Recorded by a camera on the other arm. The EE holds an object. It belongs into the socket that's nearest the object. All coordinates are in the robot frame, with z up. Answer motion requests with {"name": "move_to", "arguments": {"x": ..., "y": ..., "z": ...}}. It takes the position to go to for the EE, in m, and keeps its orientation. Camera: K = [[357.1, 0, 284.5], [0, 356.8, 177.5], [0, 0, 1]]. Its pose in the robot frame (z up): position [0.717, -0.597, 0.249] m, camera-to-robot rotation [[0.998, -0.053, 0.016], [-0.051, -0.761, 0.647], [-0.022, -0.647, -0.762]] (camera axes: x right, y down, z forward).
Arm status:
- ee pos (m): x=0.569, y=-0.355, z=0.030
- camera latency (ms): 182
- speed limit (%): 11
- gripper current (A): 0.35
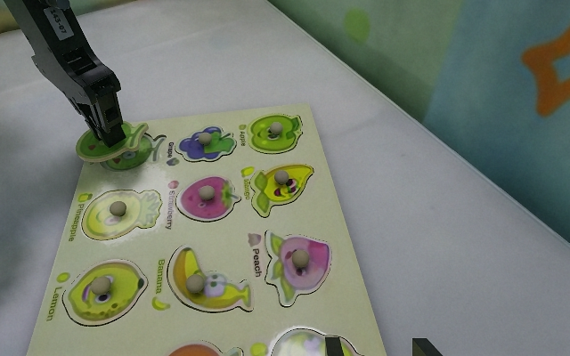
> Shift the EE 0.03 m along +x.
{"name": "move_to", "arguments": {"x": 0.599, "y": -0.355, "z": 0.030}}
